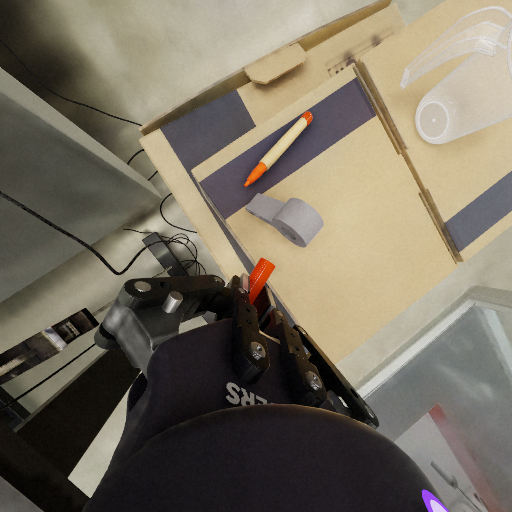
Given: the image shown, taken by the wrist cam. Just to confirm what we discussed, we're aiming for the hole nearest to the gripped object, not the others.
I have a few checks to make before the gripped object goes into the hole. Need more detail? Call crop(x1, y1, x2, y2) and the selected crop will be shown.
crop(240, 210, 340, 310)
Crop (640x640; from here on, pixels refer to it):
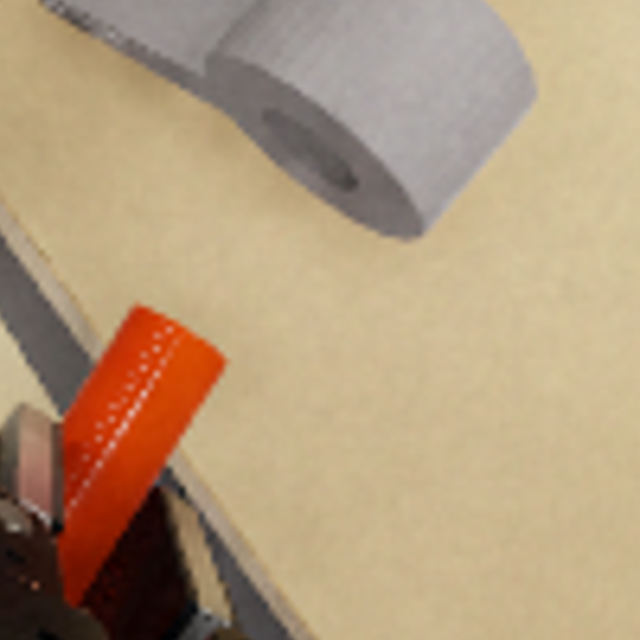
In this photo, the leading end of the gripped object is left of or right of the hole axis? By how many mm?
right, 3.1 mm
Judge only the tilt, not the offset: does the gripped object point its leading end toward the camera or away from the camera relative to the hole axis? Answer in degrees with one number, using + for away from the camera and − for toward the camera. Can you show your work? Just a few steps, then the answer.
If it were straight, the gripped object would be seen about 86° from end-on
It's seen about 84° from end-on
Its tail end leans 86 - 84 = 2° toward the camera, so its leading end points away from the camera
Answer: 2
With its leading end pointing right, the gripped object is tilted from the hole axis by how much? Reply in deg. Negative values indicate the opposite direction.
-9
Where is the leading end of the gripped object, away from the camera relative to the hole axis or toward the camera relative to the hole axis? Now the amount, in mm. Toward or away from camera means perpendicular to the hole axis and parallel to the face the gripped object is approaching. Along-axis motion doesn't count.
Hard to tell from this view: somewhere between 4.0 mm toward and 12.0 mm away. I'd look again from closer, or from another side.
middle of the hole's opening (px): [309, 150]
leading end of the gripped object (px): [181, 331]
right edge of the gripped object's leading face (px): [229, 361]
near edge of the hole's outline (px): [319, 137]
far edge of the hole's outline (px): [299, 162]
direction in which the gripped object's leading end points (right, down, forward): [0.53, -0.84, 0.09]
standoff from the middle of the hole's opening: 32.8 mm
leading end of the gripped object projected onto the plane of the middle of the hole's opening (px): [323, 165]
